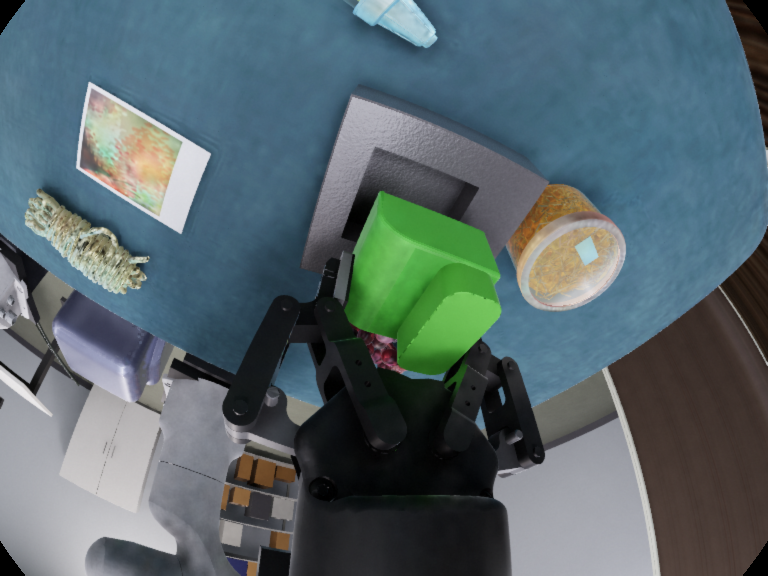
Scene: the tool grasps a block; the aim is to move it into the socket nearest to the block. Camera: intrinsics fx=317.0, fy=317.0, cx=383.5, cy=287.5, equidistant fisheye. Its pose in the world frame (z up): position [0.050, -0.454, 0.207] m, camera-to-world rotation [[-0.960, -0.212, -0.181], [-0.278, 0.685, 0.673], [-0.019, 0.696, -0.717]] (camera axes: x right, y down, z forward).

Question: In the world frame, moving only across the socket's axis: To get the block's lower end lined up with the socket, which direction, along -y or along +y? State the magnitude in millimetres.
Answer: 13.9 mm -y

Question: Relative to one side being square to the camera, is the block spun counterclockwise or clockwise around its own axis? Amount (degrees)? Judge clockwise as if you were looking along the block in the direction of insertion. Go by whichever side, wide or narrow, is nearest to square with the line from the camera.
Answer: 28° clockwise

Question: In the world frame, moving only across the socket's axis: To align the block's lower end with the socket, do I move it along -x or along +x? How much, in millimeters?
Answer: 6.1 mm +x

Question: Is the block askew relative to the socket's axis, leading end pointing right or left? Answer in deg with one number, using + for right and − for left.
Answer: 0

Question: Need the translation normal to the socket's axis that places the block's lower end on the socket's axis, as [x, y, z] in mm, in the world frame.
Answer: [6.1, -13.9, 0.0]

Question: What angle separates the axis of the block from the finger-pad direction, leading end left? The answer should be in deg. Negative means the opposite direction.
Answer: 0

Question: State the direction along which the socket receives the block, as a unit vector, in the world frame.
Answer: [0.00, 0.00, -1.00]

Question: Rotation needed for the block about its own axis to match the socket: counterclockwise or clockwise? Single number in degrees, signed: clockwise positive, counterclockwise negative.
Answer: -1

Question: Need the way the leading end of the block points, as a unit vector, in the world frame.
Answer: [-0.01, 0.02, -1.00]

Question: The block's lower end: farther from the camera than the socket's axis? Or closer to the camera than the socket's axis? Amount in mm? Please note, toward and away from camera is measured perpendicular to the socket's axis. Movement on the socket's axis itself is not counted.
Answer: 15.2 mm farther

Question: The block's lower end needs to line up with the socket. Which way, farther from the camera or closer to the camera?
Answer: closer
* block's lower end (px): [411, 255]
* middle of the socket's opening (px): [407, 212]
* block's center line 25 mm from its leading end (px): [412, 284]
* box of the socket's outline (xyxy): [340, 146, 479, 265]
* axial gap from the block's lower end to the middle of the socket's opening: 22.1 mm
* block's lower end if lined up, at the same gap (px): [408, 233]
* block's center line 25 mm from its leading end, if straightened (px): [413, 285]
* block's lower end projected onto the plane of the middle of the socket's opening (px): [409, 233]
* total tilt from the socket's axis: 1°
